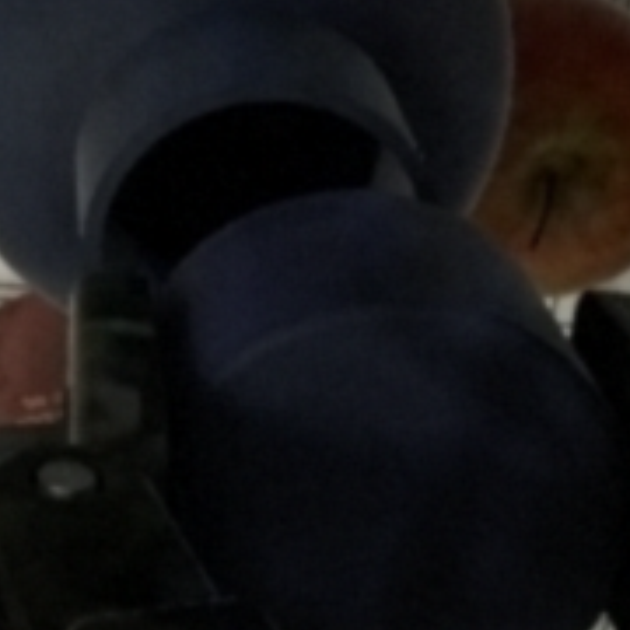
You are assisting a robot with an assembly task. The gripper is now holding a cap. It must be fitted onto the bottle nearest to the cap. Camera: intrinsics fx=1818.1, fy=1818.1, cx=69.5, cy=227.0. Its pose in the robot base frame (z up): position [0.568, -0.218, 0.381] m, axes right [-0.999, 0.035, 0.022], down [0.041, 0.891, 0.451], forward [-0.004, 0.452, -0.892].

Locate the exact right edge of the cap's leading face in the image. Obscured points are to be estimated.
(553, 333)
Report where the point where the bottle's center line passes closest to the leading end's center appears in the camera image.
(274, 301)
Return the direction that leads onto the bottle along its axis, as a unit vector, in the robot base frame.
[0.00, 0.00, -1.00]
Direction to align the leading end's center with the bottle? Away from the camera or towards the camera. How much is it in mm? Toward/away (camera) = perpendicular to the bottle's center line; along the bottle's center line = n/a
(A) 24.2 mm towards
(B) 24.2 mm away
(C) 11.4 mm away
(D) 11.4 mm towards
D
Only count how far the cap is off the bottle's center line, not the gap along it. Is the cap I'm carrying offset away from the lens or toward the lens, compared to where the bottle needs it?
It's offset away from the lens.
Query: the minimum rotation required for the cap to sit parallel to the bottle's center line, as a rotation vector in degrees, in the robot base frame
[-6, -1, 0]
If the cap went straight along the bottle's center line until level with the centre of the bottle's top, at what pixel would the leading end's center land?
(323, 333)
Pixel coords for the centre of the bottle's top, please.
(261, 249)
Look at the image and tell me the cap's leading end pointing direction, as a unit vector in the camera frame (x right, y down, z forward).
[0.00, -0.36, 0.93]
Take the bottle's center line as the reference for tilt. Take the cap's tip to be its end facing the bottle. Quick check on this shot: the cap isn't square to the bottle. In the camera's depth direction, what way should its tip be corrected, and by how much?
Toward the camera, 6°
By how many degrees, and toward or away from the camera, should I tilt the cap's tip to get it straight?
6 degrees, toward the camera.
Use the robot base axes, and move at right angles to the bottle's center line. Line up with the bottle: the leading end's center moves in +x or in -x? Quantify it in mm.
+x, 6.5 mm
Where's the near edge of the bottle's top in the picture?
(216, 87)
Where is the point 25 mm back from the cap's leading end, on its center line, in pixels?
(381, 520)
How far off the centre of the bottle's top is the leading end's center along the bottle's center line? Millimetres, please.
10.8 mm
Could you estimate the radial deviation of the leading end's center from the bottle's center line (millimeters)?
12.1 mm
